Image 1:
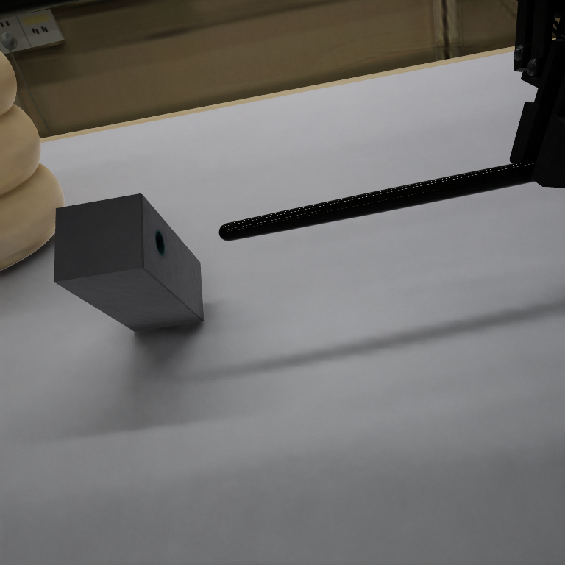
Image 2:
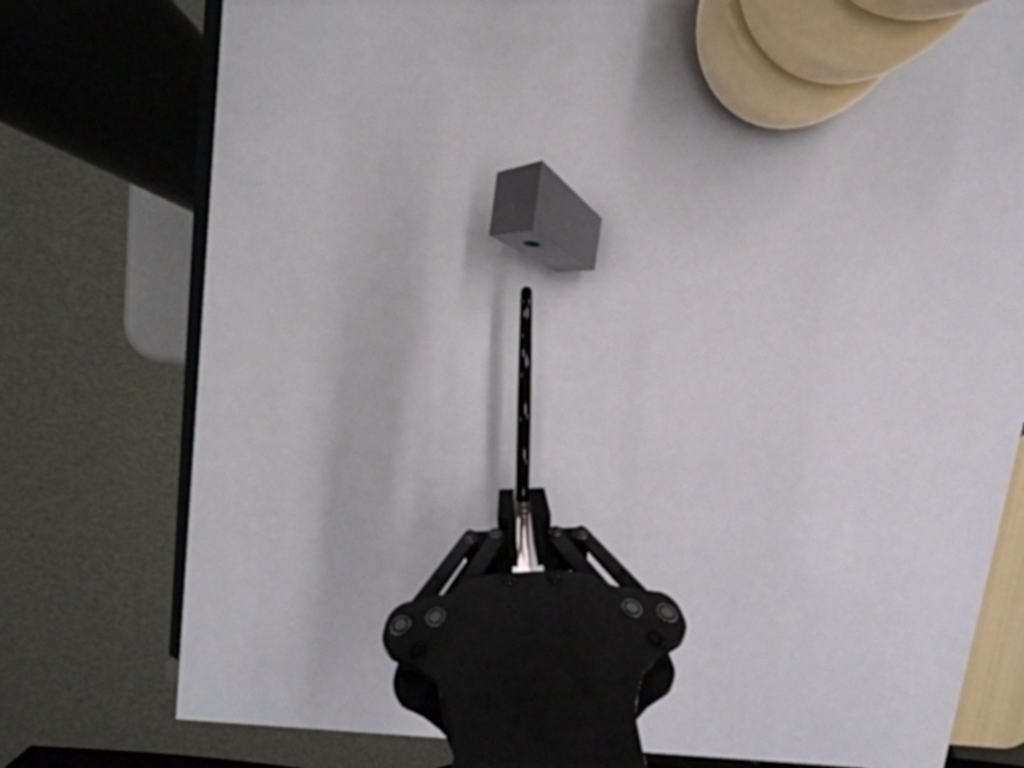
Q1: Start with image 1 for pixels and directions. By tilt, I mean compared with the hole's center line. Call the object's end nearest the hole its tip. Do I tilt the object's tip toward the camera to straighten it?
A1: No.
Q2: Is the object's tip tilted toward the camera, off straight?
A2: Yes.
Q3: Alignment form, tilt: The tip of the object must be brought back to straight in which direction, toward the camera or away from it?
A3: The tip must be brought back 7° away from the camera.
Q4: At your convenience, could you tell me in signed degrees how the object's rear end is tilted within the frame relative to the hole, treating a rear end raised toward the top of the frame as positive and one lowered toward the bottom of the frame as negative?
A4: +2°
